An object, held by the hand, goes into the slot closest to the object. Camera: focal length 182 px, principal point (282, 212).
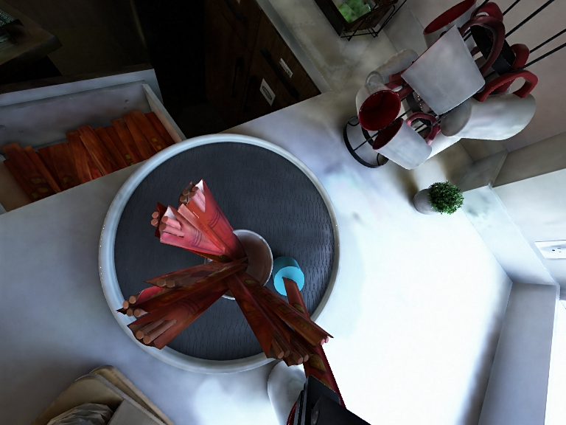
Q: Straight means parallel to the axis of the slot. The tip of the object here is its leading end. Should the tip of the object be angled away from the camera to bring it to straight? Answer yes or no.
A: no
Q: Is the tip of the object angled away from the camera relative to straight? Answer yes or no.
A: yes
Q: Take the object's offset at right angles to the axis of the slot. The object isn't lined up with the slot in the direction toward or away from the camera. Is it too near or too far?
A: Too near
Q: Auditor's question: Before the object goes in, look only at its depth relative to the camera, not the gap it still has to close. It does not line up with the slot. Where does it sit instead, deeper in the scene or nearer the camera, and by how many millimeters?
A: Nearer the camera, 4.7 mm
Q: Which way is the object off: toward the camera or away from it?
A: Toward the camera, 4.7 mm.
